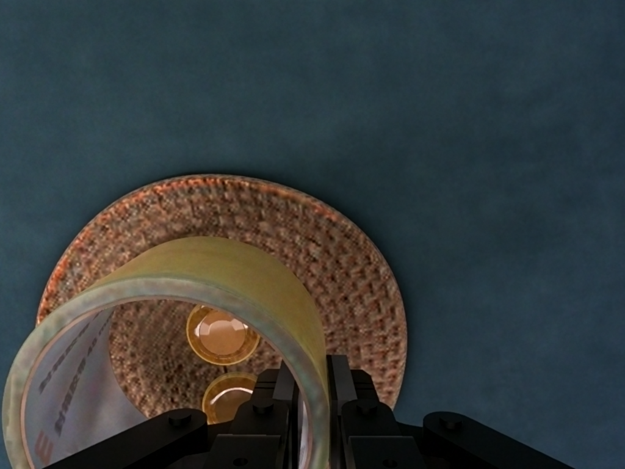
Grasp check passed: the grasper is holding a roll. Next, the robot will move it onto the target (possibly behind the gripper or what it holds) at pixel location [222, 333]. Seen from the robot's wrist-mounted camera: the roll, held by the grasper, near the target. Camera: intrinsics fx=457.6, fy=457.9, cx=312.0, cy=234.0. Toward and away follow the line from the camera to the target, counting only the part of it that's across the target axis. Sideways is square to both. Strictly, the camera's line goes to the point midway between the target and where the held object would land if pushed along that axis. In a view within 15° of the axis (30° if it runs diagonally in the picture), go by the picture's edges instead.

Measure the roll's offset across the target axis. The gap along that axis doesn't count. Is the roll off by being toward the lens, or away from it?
Away from the lens, 4.0 mm.
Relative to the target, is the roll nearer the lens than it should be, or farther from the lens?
Farther
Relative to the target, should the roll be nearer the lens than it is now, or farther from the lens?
Nearer
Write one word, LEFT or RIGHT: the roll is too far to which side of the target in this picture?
LEFT
